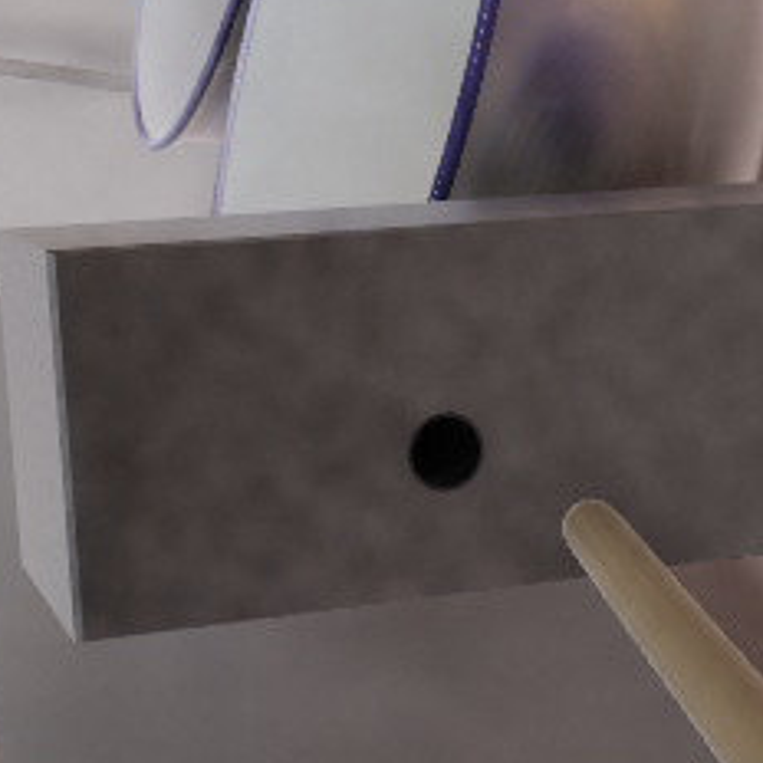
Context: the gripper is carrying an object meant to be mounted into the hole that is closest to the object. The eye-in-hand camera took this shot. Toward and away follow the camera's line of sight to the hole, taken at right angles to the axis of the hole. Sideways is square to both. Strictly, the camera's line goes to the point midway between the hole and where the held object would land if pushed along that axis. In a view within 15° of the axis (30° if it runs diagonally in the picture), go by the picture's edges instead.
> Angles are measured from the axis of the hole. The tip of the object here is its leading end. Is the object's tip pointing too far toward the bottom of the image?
No
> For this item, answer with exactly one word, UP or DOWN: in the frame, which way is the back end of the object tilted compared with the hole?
DOWN
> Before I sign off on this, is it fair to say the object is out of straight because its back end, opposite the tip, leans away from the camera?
No
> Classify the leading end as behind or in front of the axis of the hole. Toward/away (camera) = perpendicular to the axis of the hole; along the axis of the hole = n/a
behind
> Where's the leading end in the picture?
(587, 522)
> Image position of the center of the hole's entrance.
(446, 452)
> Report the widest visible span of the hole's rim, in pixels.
73 px
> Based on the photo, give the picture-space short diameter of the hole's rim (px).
67 px
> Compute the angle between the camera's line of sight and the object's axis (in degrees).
22°
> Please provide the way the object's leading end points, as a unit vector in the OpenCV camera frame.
[-0.19, -0.26, 0.95]
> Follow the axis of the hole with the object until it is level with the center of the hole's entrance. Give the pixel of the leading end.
(524, 493)
